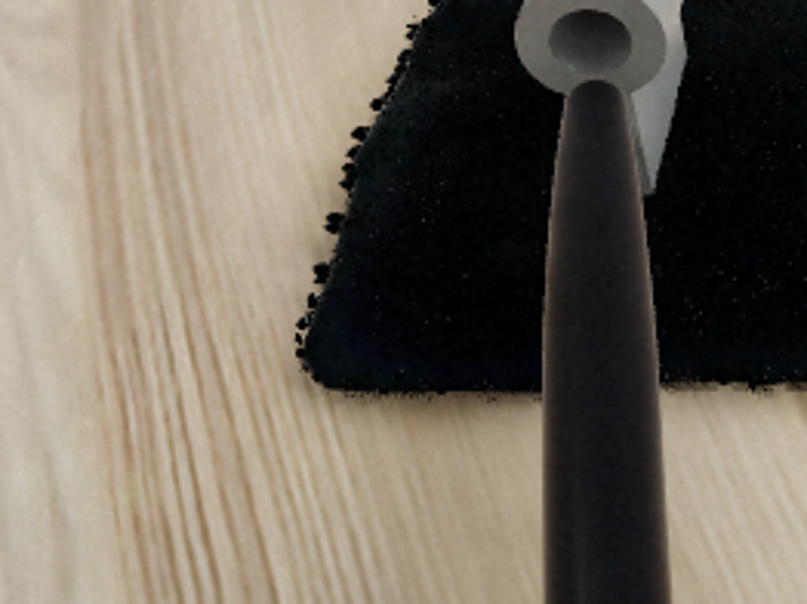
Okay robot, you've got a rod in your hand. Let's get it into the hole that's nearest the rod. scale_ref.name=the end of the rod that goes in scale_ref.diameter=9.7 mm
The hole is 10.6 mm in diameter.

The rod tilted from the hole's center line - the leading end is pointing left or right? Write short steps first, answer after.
Leading end at (594, 94)
50 mm back along its center line: (598, 343)
If it were straight, that would be at (514, 365)
The difference has a component of 73.6 px right
At about 9.62 px/mm, that's 73.6 / 9.62 = 7.7 mm
Its rear end leans asin(7.7 / 50) = 9° that way, so its leading end points left
Final answer: left

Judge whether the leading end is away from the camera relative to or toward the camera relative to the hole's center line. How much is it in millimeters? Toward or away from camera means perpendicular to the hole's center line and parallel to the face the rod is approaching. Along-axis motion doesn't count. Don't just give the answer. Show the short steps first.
Leading end at (594, 94), hole at (590, 42)
Gap along the axis ≈ 8.6 mm
Pushed straight in, it lands at (606, 58)
Its miss has a component of 11.3 px away from the camera
Scale that way ≈ 6.11 px/mm
Offset = 11.3 / 6.11 = 1.8 mm
Final answer: 1.8 mm away

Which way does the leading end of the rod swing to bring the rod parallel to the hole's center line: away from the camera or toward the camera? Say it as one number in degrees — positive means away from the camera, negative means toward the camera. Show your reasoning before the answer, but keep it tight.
Leading end at (594, 94)
50 mm back along its center line: (598, 343)
If it were straight, that would be at (514, 365)
The difference has a component of 35.2 px toward the camera
At about 6.54 px/mm, that's 35.2 / 6.54 = 5.4 mm
Its rear end leans asin(5.4 / 50) = 6° that way, so its leading end points away from the camera
Final answer: -6

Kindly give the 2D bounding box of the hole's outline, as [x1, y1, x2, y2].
[548, 9, 632, 74]
